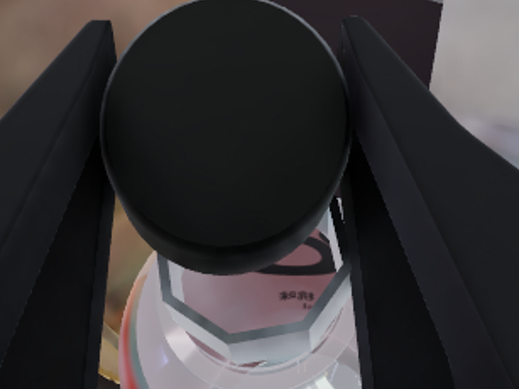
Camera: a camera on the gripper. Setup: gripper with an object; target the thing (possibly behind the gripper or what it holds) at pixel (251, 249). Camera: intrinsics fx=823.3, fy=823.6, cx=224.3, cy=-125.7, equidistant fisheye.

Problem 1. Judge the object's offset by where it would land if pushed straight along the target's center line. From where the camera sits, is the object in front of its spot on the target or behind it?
behind

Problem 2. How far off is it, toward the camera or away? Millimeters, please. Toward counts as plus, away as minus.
-11 mm

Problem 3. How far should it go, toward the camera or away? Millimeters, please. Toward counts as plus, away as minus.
+11 mm

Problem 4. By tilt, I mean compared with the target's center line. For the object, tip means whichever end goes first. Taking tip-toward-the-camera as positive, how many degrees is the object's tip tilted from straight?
-14 degrees

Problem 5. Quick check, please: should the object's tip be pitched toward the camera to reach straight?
Yes

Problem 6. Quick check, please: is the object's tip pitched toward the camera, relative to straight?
No

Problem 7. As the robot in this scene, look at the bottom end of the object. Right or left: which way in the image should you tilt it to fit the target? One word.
right
